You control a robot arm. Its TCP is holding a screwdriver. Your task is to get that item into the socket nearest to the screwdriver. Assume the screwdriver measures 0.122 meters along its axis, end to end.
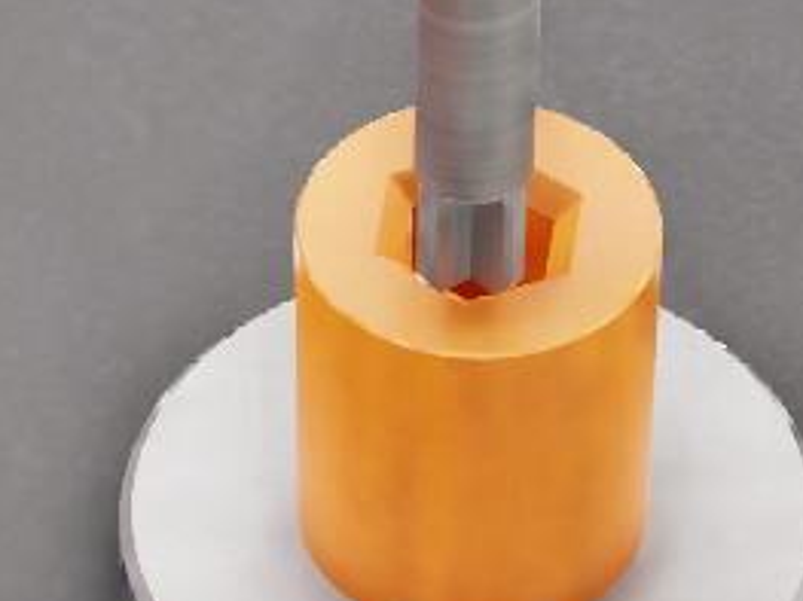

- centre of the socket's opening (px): (478, 224)
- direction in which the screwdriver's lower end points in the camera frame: [-0.03, 0.79, 0.61]
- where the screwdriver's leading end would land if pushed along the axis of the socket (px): (469, 288)
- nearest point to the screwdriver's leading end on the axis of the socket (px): (479, 205)
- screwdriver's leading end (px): (470, 269)
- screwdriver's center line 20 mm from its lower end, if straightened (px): (474, 77)
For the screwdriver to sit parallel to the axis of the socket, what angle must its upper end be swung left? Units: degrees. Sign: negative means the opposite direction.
0.4
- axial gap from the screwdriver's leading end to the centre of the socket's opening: 2 mm
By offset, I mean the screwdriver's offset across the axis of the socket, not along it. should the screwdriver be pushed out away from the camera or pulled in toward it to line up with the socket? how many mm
pushed out away from the camera, 7 mm
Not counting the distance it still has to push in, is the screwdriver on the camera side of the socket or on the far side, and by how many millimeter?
On the camera side, 7 mm.
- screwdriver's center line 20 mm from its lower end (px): (476, 57)
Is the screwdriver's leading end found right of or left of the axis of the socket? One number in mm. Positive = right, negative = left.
-1
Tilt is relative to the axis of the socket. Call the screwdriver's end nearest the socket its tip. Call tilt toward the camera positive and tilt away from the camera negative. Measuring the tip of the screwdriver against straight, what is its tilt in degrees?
+6.4°
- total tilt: 6.4°
